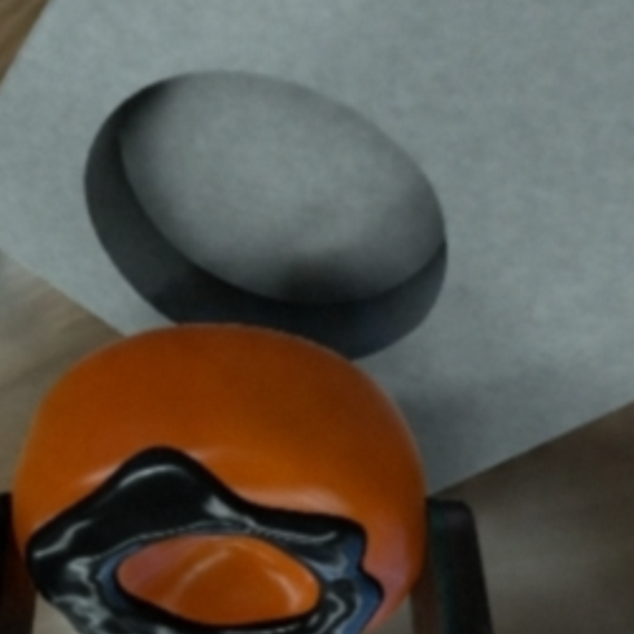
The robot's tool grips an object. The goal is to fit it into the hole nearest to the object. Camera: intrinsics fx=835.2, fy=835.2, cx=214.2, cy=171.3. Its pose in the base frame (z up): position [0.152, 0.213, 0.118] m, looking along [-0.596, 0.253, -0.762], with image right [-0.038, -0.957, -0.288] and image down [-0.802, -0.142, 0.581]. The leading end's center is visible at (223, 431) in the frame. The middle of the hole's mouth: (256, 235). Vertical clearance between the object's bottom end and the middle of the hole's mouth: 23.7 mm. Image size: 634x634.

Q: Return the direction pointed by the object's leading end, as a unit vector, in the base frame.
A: [0.02, 0.26, -0.97]
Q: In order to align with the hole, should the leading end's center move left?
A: Yes
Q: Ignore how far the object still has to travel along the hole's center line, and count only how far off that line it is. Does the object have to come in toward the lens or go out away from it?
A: in
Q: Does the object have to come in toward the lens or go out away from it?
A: in
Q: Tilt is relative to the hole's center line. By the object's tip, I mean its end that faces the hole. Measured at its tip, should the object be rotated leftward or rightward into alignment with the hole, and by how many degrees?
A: Rightward, 14.8°
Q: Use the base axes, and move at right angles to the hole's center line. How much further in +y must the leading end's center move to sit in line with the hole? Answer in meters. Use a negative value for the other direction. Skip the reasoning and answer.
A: 0.0004
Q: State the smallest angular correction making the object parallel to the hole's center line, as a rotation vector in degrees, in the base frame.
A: [-15, 1, 0]
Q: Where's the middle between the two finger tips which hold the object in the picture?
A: (221, 485)
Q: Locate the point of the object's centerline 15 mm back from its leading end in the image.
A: (221, 519)
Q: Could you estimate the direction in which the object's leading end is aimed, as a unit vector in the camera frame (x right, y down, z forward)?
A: [0.03, -0.61, 0.79]
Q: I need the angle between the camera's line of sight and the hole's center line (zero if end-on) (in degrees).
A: 43.2
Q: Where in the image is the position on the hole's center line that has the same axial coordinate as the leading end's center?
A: (215, 339)
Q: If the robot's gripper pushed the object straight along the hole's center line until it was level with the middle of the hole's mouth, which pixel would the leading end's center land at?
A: (259, 325)
